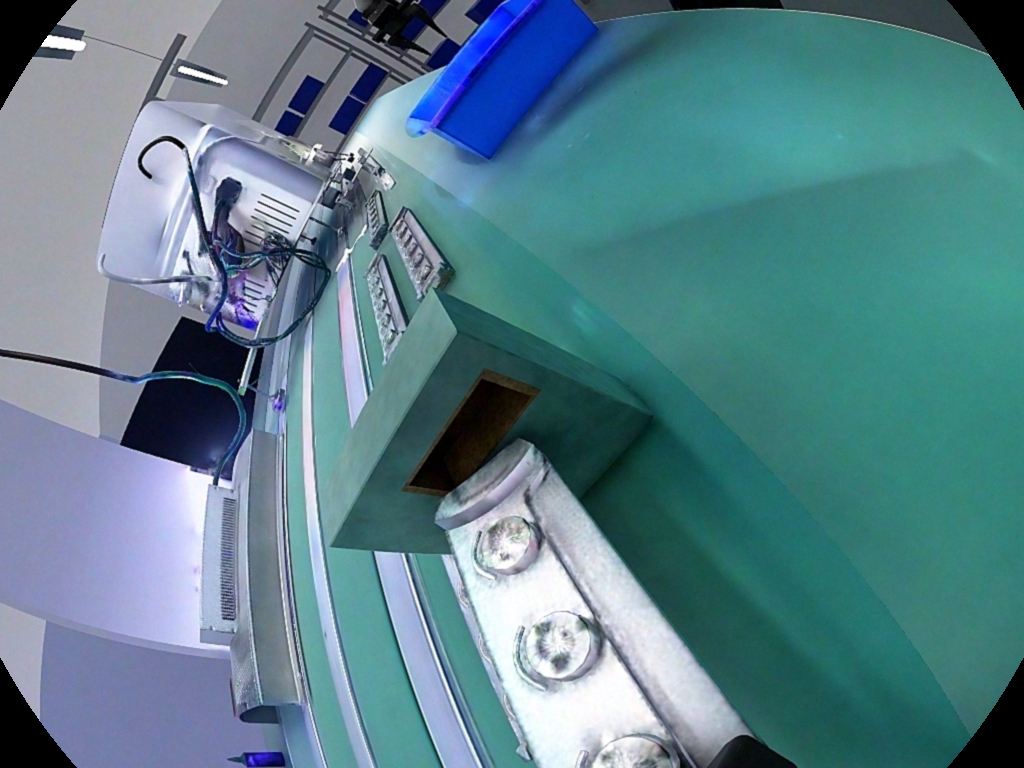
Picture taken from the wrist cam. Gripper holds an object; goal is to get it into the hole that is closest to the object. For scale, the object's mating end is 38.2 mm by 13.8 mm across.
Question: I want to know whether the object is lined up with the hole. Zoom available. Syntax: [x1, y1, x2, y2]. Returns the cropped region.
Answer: [310, 238, 840, 768]
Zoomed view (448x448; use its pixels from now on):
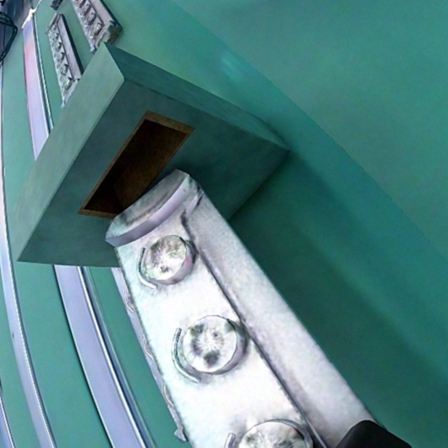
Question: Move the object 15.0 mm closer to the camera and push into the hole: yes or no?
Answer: No. Tilt the object's tail end 13° farther from the camera, pivoting on its leading end. Twist it 23° counterclockwise, as seen from its tail end. Then make that move, and push it straight in.
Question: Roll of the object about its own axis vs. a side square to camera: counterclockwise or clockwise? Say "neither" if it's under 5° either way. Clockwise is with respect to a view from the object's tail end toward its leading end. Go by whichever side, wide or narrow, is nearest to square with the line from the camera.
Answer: Counterclockwise
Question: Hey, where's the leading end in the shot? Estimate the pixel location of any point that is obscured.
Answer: [150, 206]
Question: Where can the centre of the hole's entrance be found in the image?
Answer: [133, 173]
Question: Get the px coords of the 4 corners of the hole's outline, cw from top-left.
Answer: [145, 118], [187, 133], [124, 215], [83, 209]
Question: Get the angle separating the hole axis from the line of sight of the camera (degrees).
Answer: 49°
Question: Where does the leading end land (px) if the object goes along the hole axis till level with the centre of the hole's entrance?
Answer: [145, 195]
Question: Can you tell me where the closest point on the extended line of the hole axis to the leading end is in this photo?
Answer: [138, 184]
